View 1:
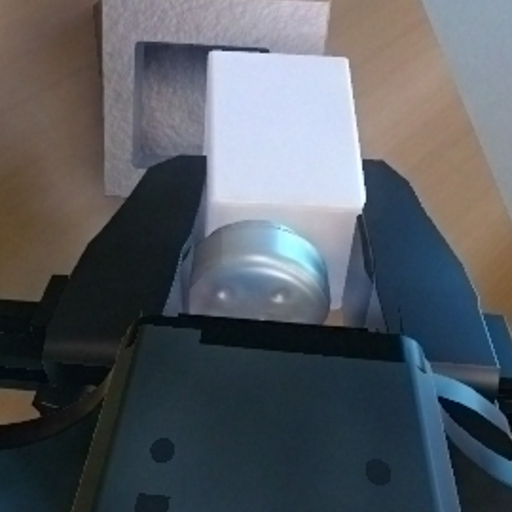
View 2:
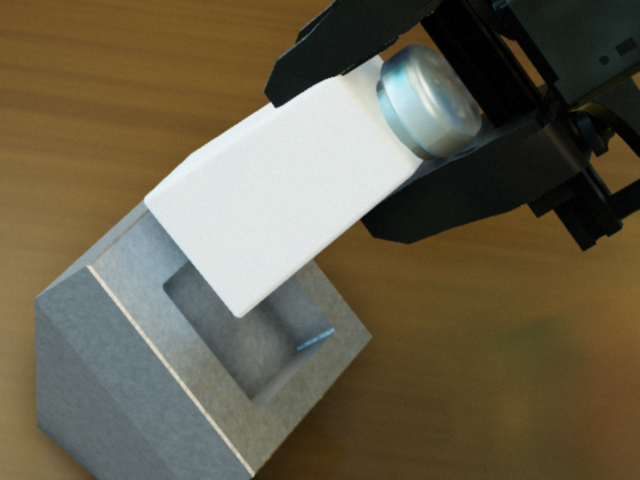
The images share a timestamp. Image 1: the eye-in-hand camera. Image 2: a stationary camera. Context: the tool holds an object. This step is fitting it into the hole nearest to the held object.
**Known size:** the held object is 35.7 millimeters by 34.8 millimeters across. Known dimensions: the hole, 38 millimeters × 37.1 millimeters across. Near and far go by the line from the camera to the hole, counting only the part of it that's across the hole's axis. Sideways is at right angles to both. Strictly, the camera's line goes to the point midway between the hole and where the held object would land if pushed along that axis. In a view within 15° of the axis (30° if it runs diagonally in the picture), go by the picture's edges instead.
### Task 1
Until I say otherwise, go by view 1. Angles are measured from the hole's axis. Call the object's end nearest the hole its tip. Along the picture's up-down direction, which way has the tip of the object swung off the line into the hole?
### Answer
Upward
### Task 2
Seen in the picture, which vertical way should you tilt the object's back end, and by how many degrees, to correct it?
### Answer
Up, 18°
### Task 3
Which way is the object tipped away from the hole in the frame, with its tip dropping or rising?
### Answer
rising
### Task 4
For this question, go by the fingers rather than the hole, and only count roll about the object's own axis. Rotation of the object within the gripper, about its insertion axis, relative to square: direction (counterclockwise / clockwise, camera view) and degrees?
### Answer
clockwise, 2°
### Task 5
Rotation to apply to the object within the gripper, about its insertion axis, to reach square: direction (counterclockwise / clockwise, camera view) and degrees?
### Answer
counterclockwise, 2°
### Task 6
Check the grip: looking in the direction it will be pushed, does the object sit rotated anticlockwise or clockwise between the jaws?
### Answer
It sits rotated clockwise between the jaws.
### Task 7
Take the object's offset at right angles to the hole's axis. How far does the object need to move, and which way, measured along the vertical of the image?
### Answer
1.9 mm toward the bottom
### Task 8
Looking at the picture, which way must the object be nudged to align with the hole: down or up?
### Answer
Down
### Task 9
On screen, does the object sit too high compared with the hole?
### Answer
Yes
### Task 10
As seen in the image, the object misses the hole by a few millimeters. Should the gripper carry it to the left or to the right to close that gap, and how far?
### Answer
To the left, 20.3 mm
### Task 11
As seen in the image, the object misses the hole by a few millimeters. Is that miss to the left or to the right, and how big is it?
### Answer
To the right, 20.3 mm
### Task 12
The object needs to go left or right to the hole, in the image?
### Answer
Left
